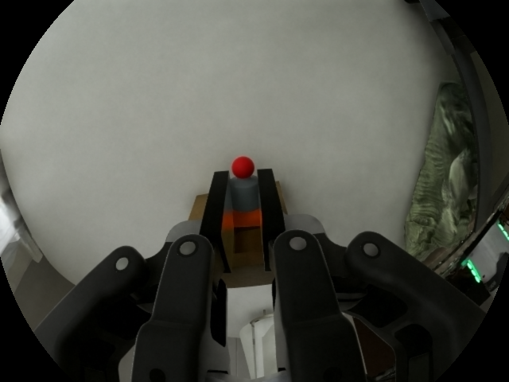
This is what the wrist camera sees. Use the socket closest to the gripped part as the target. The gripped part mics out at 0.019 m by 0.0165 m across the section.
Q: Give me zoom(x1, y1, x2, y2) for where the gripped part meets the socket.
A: zoom(160, 110, 310, 260)
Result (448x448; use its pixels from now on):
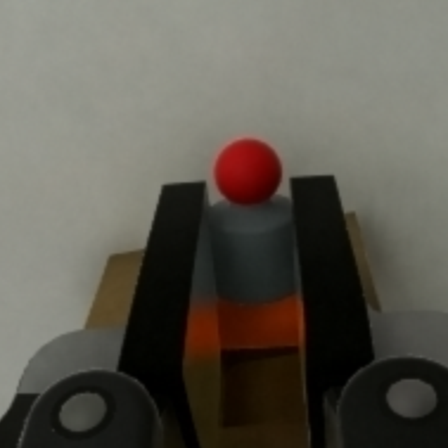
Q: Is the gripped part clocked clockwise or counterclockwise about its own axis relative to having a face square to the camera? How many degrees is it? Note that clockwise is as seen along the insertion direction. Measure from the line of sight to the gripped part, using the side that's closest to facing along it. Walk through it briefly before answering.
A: Across its leading end, its midline runs from (215, 321) to (307, 316)
Square to the camera, that would run from (215, 323) to (306, 314)
So it's rolled about 4° clockwise
So: Clockwise, 4°
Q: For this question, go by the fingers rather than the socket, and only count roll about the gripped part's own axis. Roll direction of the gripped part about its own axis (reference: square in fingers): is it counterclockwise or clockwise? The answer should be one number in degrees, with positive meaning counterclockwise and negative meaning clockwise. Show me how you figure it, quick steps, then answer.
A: Across its leading end, its midline runs from (215, 321) to (307, 316)
Square in the fingers, that would run from (215, 322) to (307, 315)
So it's rolled about 1° clockwise
So: -1
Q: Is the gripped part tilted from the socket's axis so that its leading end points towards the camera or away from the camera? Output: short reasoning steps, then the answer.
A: If it were straight, the gripped part would be seen about 48° from end-on
It's seen about 54° from end-on
Its back end leans 54 - 48 = 6° away from the camera, so its leading end points towards the camera
So: Towards
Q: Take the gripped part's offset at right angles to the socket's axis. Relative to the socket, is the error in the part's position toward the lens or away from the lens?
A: Away from the lens
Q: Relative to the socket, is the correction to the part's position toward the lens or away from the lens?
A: Toward the lens
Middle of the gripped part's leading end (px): (261, 319)
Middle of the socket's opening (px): (269, 362)
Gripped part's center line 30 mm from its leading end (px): (244, 145)
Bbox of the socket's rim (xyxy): [199, 302, 345, 430]
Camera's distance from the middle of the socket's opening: 9.0 cm
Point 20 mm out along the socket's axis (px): (241, 268)
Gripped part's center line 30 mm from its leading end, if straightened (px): (215, 158)
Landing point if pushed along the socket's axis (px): (267, 340)
